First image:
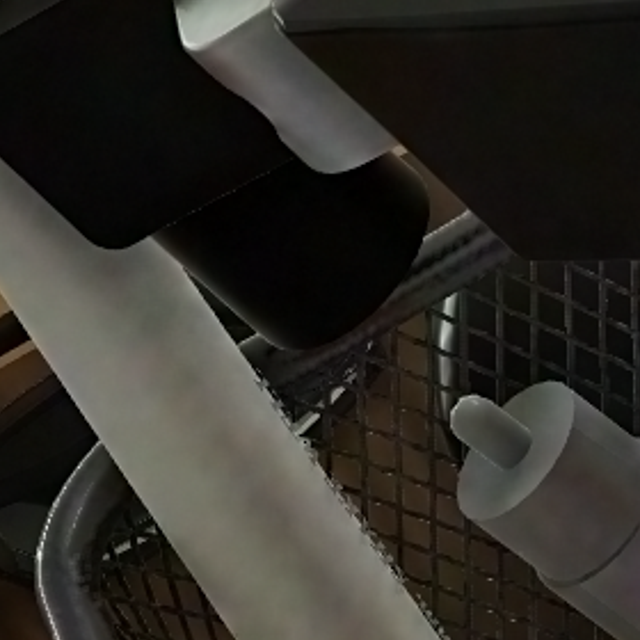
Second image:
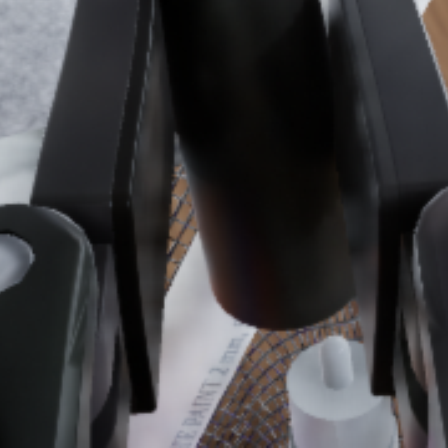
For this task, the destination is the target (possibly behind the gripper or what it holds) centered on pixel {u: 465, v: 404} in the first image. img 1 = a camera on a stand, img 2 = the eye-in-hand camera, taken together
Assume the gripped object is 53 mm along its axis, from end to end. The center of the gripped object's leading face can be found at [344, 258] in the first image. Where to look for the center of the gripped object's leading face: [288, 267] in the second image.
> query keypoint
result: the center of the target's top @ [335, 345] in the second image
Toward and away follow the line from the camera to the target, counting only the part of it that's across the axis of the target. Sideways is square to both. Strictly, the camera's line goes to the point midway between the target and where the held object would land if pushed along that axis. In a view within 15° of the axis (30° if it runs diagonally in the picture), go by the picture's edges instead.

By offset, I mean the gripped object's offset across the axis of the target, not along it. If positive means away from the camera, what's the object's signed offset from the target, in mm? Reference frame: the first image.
-5.6 mm
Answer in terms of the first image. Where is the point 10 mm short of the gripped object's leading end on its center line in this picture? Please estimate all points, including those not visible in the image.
[265, 189]
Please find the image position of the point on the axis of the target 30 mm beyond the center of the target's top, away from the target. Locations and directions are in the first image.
[310, 157]
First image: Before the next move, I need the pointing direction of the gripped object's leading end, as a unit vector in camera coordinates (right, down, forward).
[0.60, 0.56, 0.58]
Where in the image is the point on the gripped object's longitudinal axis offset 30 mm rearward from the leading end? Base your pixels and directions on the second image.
[249, 63]
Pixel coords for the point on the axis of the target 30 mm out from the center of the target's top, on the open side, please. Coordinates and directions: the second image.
[338, 226]
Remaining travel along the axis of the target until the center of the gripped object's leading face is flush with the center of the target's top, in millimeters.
23.5 mm
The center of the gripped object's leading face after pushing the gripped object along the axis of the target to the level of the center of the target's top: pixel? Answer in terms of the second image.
[292, 355]
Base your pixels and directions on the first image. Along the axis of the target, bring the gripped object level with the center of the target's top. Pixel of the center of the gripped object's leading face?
[465, 450]
